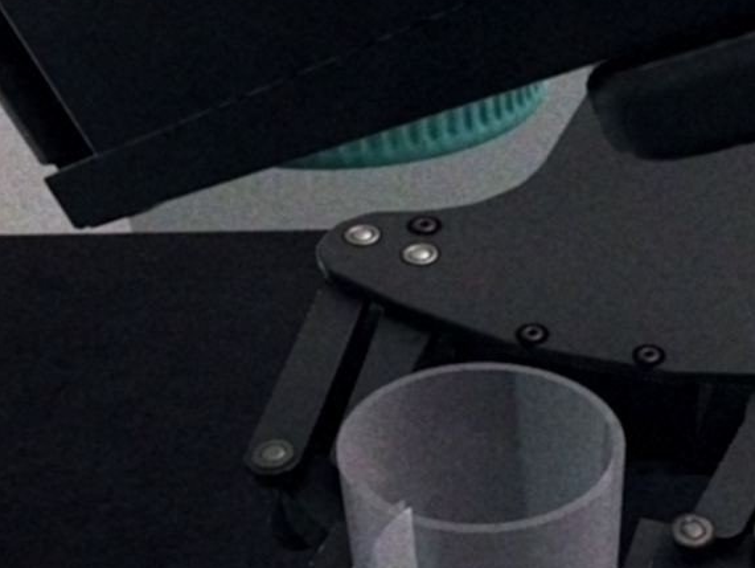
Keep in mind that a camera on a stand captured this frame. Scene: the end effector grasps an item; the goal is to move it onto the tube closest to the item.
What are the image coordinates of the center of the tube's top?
[485, 438]
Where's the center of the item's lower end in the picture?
[348, 84]
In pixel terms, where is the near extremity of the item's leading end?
[346, 171]
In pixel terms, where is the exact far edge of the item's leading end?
[349, 17]
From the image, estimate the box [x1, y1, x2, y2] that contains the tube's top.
[336, 363, 624, 529]
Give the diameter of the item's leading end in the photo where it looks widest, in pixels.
420 px
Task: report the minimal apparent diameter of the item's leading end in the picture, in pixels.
154 px
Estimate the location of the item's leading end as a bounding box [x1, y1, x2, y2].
[128, 17, 548, 172]
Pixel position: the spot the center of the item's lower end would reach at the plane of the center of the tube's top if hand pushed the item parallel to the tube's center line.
[381, 386]
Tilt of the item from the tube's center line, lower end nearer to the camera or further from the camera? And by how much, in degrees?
Further, 2 degrees
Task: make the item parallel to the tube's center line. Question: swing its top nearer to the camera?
No
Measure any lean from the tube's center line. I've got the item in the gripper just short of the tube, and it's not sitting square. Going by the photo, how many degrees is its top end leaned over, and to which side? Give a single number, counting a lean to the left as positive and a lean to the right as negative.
4°
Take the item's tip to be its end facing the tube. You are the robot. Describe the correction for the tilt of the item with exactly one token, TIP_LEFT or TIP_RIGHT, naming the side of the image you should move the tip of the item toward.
TIP_LEFT
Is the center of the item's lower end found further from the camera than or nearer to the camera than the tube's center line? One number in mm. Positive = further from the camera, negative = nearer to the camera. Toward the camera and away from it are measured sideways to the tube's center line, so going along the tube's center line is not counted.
10.2
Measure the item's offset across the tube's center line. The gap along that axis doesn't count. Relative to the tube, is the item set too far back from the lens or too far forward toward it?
Too far back from the lens, 10.2 mm.
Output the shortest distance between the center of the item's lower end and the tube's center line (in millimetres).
14.2 mm
